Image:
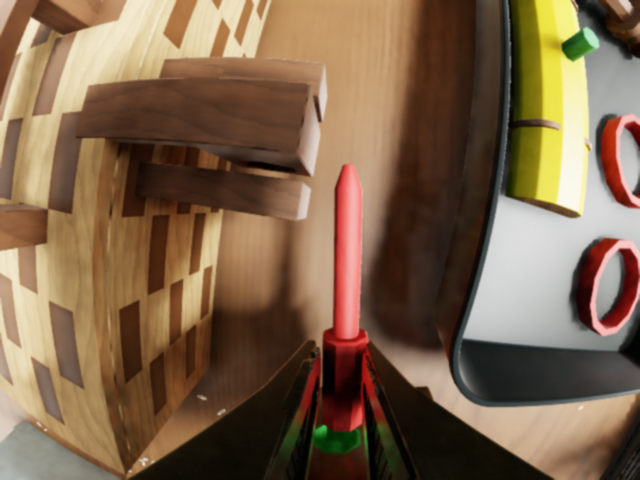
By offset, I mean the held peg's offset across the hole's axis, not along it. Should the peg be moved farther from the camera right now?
No
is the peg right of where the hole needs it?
yes
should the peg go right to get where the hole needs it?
no
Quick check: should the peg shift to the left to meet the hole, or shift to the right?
It should shift to the left.
